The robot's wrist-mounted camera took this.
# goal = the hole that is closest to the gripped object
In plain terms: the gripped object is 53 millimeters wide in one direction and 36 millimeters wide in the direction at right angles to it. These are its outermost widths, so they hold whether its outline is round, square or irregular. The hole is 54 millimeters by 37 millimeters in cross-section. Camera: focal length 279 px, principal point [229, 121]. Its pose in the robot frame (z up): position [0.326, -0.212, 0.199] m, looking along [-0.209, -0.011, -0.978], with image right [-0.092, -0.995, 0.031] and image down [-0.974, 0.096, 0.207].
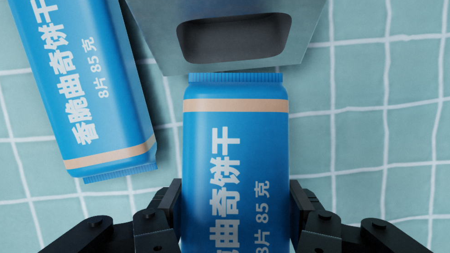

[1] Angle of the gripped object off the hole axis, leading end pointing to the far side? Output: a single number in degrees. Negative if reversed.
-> -15

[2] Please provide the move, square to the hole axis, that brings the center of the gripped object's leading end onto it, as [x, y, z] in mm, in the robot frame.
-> [8.3, -0.3, 13.5]

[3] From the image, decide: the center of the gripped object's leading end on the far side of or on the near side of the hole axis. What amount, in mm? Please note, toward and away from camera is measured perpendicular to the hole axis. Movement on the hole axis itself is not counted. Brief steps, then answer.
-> Leading end at [235, 72], hole at [234, 41]
Gap along the axis ≈ 8.9 mm
Pushed straight in, it lands at [233, 58]
Its miss has a component of 17.2 px to the far side
Scale that way ≈ 1.09 px/mm
Offset = 17.2 / 1.09 = 15.8 mm
Answer: 15.8 mm to the far side

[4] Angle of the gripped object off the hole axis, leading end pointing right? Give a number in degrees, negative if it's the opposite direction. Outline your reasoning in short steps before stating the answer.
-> Leading end at [235, 72]
50 mm back along its center line: [235, 166]
If it were straight, that would be at [246, 164]
The difference has a component of 11.6 px left
At about 1.98 px/mm, that's 11.6 / 1.98 = 5.9 mm
Its back end leans asin(5.9 / 50) = 7° that way, so its leading end points right
Answer: 7

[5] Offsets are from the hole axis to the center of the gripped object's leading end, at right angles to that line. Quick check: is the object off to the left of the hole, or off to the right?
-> It's off to the left.

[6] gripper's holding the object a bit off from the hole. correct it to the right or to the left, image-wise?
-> to the right

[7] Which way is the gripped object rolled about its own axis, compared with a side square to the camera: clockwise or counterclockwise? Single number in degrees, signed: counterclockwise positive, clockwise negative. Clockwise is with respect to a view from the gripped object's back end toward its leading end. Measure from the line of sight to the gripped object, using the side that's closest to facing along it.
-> -1

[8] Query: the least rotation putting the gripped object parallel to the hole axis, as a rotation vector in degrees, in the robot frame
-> [3, 15, 5]

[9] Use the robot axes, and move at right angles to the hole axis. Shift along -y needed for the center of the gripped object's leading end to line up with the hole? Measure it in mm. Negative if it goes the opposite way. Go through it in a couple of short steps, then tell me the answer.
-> Move right ≈ 1.2 mm, along [0.03, -1.00, 0.05]
Move to the far side ≈ -15.9 mm, along [-0.52, -0.06, -0.85]
y: 1.2 × -1.0 + -15.9 × -0.06 = -0.2 mm
Answer: 0.2
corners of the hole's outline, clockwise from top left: [172, 21], [295, 10], [282, 56], [186, 65]
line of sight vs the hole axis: 55°
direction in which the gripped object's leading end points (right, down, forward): [0.01, -1.00, 0.07]
